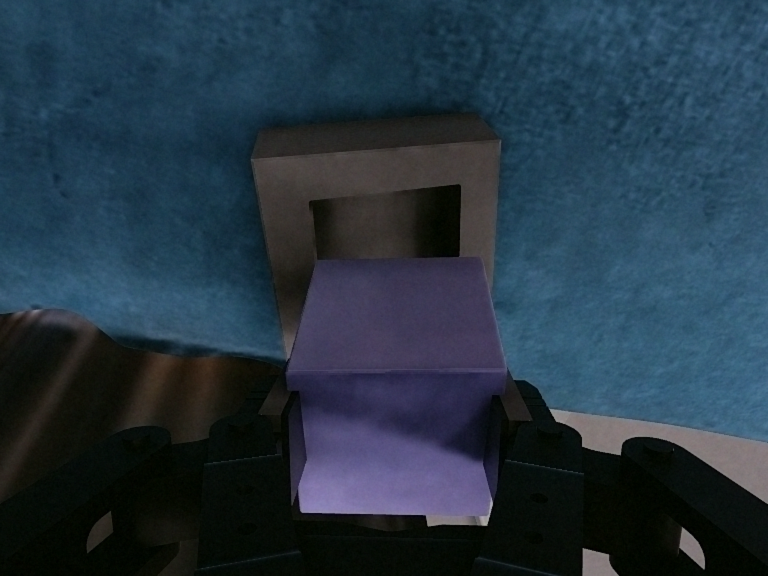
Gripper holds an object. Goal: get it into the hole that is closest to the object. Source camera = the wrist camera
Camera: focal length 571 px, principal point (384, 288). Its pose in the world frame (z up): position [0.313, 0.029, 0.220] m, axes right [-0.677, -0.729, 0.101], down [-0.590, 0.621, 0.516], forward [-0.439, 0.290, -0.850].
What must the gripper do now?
Tilt the object's back end 8° to the right, pivoting on its leading end. Shift the object 1 mm to the right and 6 mm nearer to the camera. Then push it straight in.
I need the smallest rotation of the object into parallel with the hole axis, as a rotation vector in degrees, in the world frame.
[7, -5, 0]
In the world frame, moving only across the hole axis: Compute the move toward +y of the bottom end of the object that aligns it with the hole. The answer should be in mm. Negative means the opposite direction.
-4
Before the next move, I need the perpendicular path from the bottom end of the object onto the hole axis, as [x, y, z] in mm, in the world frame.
[4.2, -4.2, 0.0]
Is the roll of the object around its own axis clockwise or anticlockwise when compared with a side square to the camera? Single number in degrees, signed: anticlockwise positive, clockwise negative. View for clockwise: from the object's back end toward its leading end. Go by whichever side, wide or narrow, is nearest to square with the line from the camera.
2
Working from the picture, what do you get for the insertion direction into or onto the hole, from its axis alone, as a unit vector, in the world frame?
[0.00, 0.00, -1.00]
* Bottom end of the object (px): (396, 325)
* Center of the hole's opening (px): (386, 260)
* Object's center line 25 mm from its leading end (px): (395, 376)
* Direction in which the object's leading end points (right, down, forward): [0.04, -0.53, 0.84]
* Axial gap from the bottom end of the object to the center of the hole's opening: 33 mm
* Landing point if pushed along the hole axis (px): (386, 274)
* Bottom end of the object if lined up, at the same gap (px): (397, 309)
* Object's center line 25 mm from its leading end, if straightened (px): (407, 375)
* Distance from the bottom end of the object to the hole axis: 6 mm
